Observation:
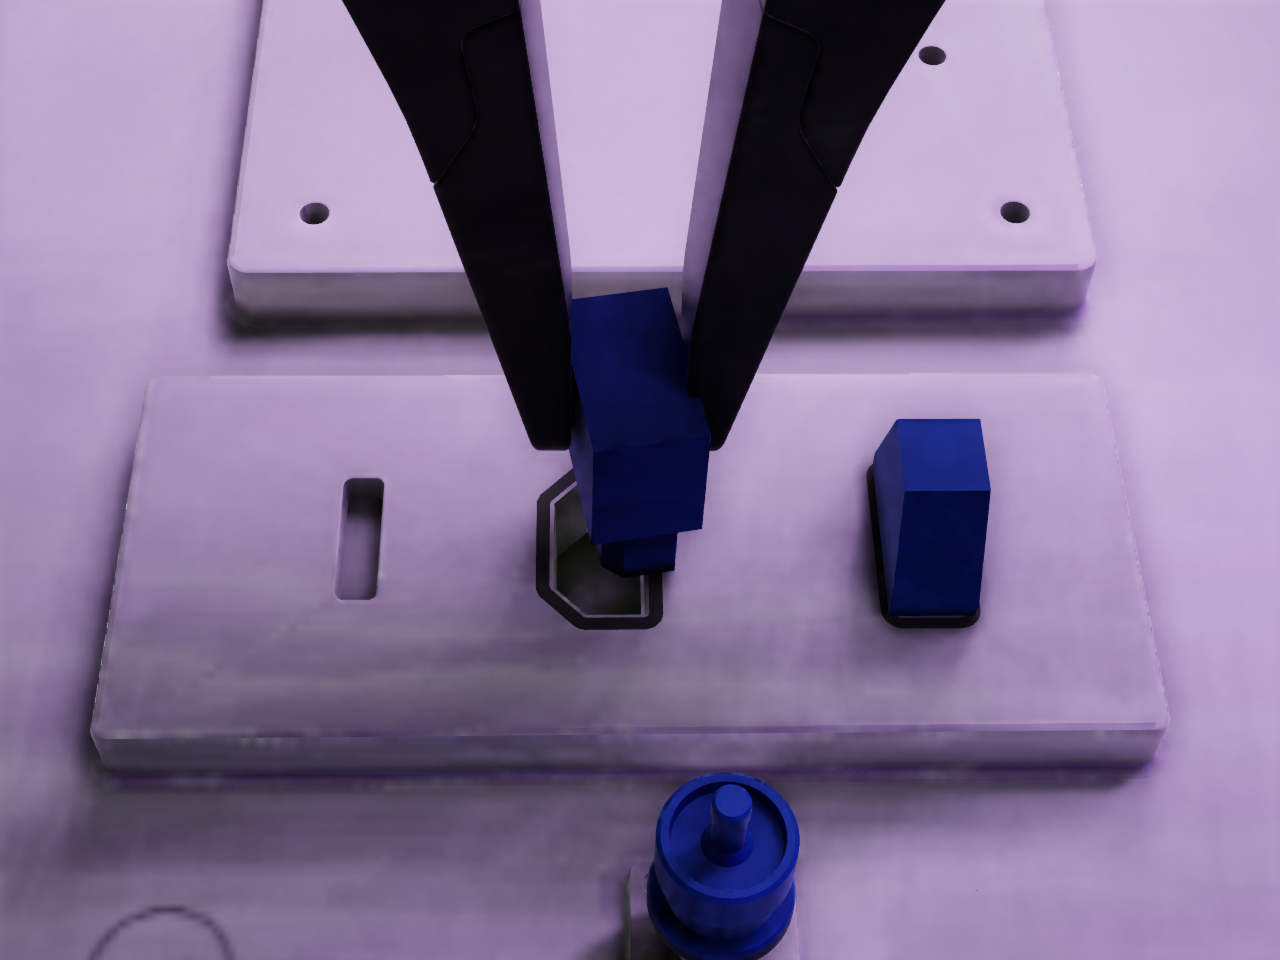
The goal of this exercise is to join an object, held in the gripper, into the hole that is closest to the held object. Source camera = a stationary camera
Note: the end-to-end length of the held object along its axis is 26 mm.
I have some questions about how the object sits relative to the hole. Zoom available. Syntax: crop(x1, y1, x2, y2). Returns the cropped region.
crop(420, 360, 810, 750)
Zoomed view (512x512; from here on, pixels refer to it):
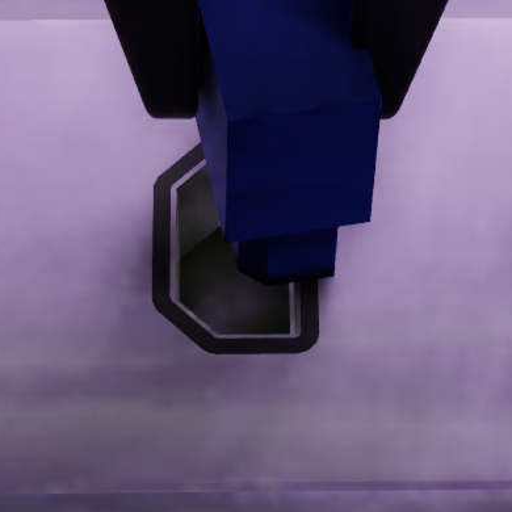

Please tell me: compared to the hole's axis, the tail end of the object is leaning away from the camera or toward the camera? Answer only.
Away

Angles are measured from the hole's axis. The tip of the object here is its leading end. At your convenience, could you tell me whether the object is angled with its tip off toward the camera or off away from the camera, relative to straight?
Toward

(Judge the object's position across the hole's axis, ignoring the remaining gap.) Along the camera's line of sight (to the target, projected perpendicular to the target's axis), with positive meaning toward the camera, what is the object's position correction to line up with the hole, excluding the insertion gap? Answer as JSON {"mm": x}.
{"mm": 3.0}

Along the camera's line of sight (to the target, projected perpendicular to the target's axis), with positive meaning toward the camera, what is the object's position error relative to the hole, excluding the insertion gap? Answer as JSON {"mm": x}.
{"mm": -3.0}

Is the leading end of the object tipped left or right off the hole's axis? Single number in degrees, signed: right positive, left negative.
-1

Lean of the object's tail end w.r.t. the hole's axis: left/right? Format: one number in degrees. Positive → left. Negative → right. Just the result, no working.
-1

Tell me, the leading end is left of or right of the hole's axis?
Right

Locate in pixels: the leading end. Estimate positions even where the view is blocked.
[269, 206]

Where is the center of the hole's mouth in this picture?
[234, 240]

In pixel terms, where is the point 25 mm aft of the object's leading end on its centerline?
[277, 17]

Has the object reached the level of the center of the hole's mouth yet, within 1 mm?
Yes

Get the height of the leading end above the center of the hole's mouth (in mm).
0.7 mm

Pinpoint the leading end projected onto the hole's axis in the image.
[234, 235]

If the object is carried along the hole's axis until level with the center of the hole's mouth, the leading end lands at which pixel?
[269, 211]

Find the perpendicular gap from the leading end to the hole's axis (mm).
4.3 mm
